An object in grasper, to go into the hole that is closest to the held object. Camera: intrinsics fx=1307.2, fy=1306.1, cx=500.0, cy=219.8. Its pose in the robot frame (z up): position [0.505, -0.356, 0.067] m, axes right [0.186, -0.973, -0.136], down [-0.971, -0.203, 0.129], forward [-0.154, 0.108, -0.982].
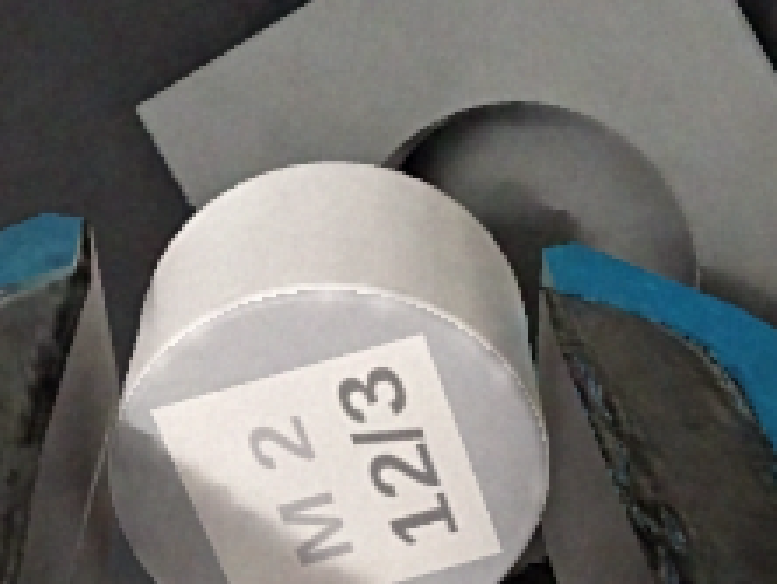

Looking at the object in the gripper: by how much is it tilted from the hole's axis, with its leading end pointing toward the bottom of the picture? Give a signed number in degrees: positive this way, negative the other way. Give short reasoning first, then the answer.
Leading end at (336, 338)
20 mm back along its center line: (334, 440)
If it were straight, that would be at (281, 385)
The difference has a component of 57.0 px toward the bottom of the picture
At about 10.33 px/mm, that's 57.0 / 10.33 = 5.5 mm
Its tail end leans asin(5.5 / 20) = 16° that way, so its leading end points toward the top of the picture
Answer: -16
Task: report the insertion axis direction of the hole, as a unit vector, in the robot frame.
[0.00, 0.00, -1.00]
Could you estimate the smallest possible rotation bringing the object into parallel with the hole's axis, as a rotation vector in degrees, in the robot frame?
[-16, 13, 0]
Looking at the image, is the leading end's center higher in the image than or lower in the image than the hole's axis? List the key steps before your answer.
Leading end at (336, 338), hole at (516, 282)
Gap along the axis ≈ 19.1 mm
Pushed straight in, it lands at (377, 304)
Its miss has a component of 25.5 px toward the bottom of the picture
Scale that way ≈ 8.07 px/mm
Offset = 25.5 / 8.07 = 3.2 mm
Answer: Lower
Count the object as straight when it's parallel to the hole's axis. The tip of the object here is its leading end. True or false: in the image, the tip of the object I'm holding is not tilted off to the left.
False
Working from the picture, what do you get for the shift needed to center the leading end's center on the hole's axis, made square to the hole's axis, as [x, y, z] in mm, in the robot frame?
[6.3, -16.4, 0.0]
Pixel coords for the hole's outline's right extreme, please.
(699, 287)
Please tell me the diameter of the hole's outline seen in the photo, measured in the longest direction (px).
360
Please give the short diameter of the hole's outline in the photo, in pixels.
350
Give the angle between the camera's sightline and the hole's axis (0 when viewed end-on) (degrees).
12
